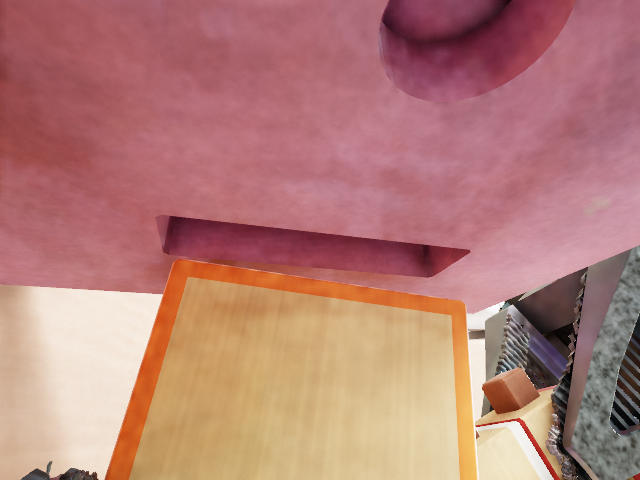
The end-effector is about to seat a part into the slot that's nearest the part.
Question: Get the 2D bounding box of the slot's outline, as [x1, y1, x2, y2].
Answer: [154, 213, 473, 278]

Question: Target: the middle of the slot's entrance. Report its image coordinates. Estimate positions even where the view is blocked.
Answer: (320, 252)

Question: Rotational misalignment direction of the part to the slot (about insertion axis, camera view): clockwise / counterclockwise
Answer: counterclockwise

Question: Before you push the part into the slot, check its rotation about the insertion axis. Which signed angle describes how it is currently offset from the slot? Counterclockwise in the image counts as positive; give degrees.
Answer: +9°

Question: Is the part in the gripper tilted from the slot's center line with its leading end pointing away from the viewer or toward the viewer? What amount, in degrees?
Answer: 1° away

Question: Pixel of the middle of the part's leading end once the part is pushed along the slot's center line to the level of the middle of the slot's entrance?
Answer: (319, 266)

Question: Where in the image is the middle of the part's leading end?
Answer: (319, 290)

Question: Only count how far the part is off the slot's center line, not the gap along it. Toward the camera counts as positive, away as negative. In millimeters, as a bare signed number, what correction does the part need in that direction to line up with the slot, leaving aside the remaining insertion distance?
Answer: 8.2

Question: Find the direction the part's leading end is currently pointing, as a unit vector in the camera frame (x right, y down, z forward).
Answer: [0.11, -0.88, 0.45]

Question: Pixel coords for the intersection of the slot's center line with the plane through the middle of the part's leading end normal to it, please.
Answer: (320, 277)

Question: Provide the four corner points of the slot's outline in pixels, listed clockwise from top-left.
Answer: (154, 213), (473, 250), (430, 278), (163, 254)

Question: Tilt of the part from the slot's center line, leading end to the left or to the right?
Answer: Right

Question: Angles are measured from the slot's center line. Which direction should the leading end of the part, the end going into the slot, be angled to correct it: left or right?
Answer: left

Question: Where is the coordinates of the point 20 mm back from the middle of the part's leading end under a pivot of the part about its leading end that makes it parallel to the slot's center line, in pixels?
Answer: (321, 382)
